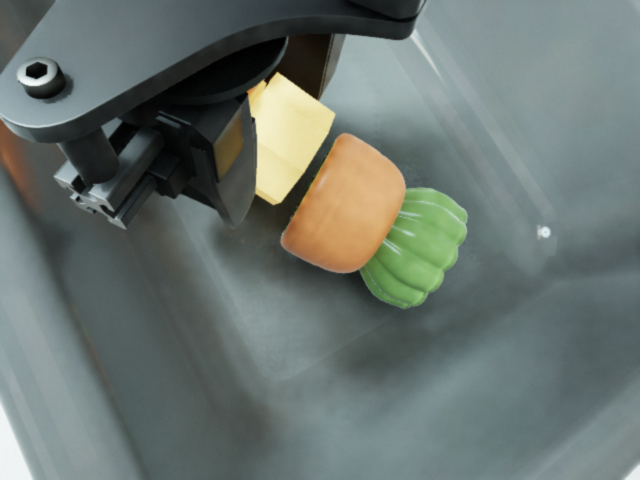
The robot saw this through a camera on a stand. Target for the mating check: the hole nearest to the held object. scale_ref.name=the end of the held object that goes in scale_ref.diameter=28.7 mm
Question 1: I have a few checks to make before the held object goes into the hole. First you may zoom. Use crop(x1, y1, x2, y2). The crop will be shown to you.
crop(160, 50, 410, 300)
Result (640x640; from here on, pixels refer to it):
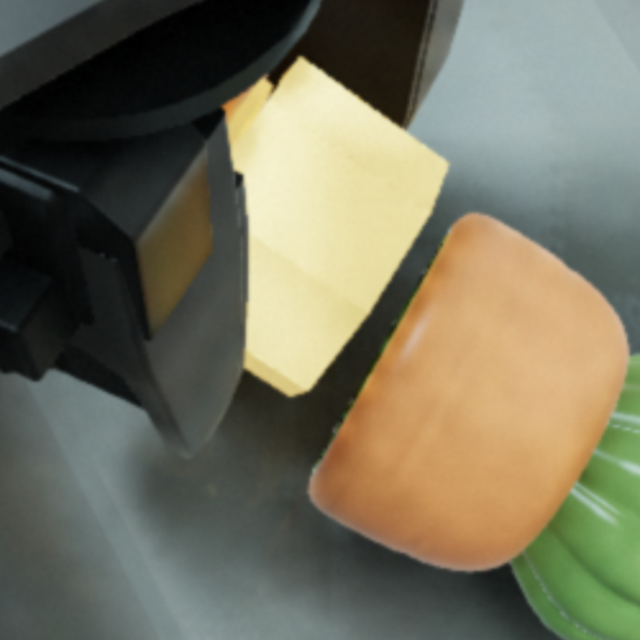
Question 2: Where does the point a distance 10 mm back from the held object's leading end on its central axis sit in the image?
(290, 232)
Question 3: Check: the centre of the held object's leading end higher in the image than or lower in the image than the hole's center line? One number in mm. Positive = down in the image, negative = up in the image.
-6
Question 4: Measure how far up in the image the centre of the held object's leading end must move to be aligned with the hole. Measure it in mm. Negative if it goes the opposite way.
-6
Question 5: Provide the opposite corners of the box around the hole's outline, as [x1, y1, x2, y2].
[313, 227, 452, 474]
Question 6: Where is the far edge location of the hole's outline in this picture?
(380, 348)
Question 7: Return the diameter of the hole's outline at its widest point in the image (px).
283 px
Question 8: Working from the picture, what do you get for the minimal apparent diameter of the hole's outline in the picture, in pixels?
8 px
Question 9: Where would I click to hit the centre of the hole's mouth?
(381, 352)
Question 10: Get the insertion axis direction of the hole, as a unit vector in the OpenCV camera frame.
[0.87, 0.49, 0.10]
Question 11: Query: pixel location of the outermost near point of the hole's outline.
(382, 356)
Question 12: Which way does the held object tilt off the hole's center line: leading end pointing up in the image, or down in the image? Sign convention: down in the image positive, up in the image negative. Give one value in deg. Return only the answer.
4
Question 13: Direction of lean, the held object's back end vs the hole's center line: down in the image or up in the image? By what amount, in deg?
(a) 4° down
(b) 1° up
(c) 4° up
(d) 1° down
c
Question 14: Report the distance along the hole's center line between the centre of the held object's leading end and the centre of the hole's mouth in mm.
5 mm
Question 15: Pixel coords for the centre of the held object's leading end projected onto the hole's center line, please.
(342, 329)
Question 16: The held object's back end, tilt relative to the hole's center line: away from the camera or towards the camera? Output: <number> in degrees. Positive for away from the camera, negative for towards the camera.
-8
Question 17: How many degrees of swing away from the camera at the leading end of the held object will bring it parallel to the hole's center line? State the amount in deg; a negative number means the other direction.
-8
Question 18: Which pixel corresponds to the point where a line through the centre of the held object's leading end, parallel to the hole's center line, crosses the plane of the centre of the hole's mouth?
(406, 306)
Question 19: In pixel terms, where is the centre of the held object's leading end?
(368, 284)
